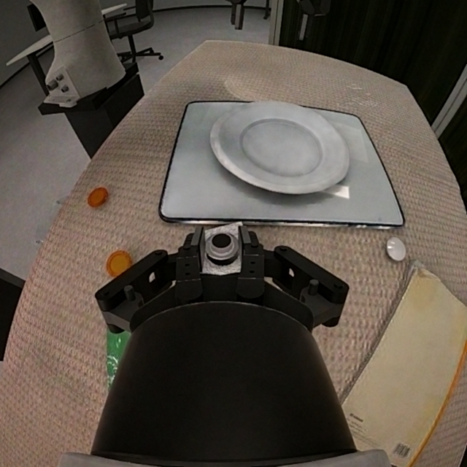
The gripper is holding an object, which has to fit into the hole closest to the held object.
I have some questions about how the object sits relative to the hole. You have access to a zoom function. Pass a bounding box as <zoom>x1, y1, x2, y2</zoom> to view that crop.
<zoom>160, 200, 260, 300</zoom>
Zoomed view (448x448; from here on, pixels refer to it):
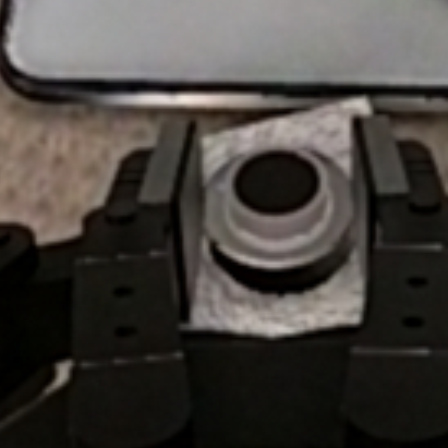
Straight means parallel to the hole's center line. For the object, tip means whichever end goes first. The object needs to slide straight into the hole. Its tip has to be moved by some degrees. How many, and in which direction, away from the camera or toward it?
17 degrees, away from the camera.
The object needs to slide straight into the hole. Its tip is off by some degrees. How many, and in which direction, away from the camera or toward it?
17 degrees, toward the camera.
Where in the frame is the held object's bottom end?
x=279, y=219
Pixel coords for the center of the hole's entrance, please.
x=281, y=222
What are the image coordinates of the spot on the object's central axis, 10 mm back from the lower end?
x=276, y=184
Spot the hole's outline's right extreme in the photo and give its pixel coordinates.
x=358, y=215
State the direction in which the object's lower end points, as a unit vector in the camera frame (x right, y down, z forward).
[0.02, 0.69, 0.72]
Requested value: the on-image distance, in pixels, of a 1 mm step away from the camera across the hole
4.7
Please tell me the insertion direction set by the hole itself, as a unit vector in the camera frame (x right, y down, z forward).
[-0.01, 0.45, 0.89]
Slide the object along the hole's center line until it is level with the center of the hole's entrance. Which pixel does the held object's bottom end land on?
x=279, y=225
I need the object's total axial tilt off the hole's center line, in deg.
17 degrees
